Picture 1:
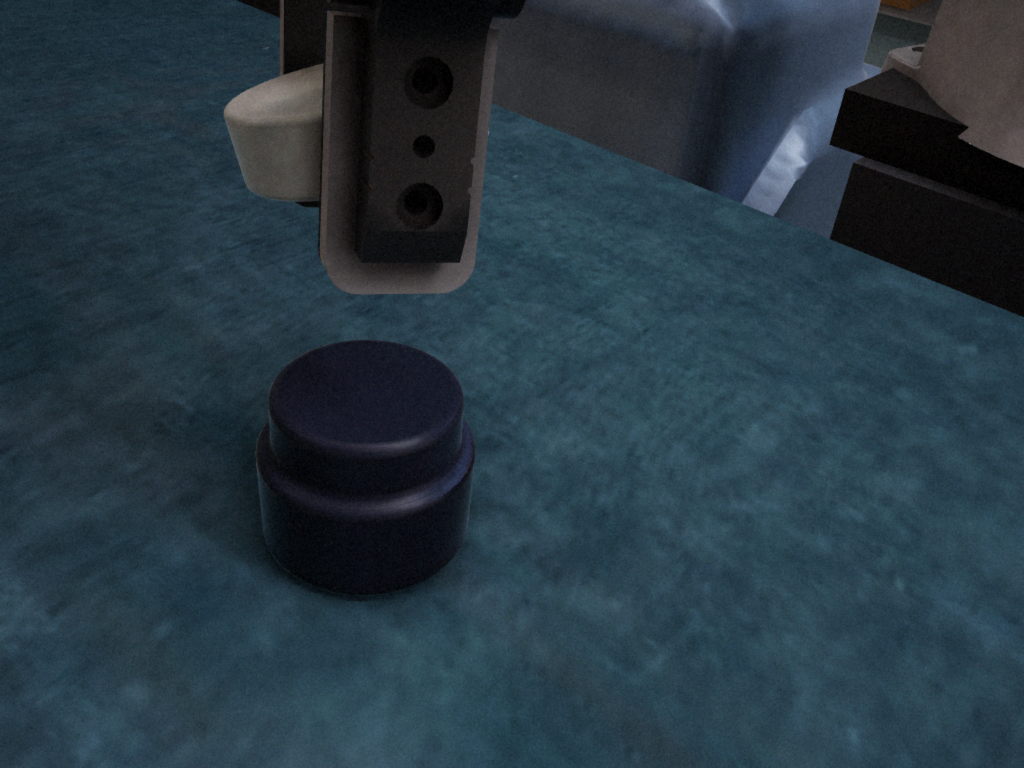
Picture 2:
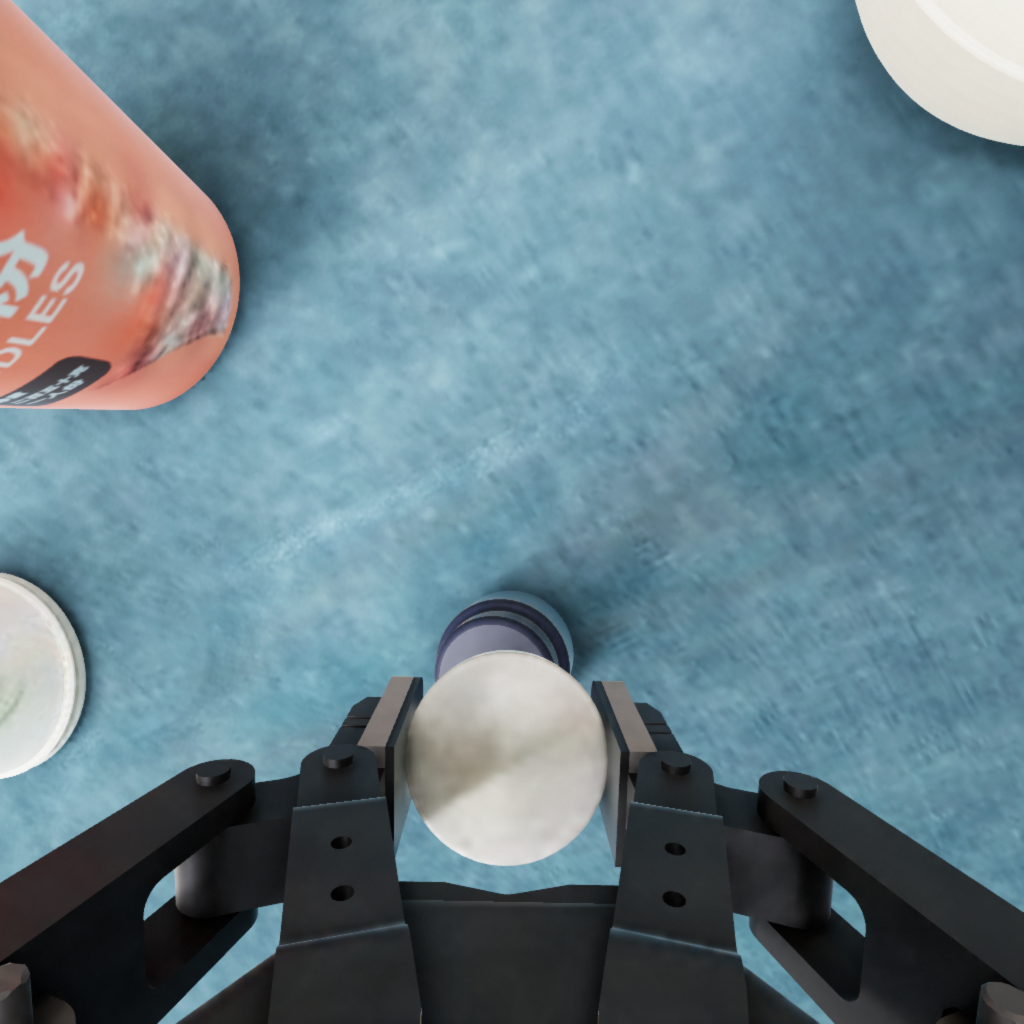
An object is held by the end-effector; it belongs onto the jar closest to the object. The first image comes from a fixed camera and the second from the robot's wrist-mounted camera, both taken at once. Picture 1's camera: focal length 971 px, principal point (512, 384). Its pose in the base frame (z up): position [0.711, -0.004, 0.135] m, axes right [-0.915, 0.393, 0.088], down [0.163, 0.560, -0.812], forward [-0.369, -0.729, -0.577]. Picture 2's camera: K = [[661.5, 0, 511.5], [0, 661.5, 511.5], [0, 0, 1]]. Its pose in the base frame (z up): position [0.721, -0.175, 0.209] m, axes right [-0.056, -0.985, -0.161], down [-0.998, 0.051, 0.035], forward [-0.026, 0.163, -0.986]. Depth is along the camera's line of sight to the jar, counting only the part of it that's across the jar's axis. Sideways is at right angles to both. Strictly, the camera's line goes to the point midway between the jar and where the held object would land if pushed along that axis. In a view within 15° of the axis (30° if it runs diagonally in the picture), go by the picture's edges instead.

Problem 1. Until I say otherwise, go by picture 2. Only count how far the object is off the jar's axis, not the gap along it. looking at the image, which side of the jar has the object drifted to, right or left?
right

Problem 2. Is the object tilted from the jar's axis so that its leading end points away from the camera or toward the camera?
Away

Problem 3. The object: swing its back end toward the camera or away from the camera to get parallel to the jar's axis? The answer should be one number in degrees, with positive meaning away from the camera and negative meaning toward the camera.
15

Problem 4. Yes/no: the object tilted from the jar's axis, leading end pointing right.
No

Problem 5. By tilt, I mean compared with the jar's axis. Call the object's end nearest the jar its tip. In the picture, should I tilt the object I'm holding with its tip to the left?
No

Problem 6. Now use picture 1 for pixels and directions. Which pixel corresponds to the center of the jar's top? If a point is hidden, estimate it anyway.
(367, 388)

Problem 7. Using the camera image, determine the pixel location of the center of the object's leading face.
(368, 156)

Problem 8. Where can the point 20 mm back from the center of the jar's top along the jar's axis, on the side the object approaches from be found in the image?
(367, 290)

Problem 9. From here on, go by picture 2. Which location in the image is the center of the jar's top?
(493, 679)

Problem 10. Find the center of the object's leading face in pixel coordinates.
(506, 745)

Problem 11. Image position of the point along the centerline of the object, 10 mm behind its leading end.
(506, 754)

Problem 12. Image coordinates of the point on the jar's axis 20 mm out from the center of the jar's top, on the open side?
(477, 703)

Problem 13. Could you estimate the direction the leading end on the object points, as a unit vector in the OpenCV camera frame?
[-0.01, 0.17, 0.98]

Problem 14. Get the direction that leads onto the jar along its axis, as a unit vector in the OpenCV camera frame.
[0.16, -0.04, 0.99]

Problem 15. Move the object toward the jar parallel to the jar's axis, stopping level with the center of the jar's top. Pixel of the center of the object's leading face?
(530, 690)

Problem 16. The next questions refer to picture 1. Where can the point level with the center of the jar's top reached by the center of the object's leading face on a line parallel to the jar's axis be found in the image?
(368, 354)
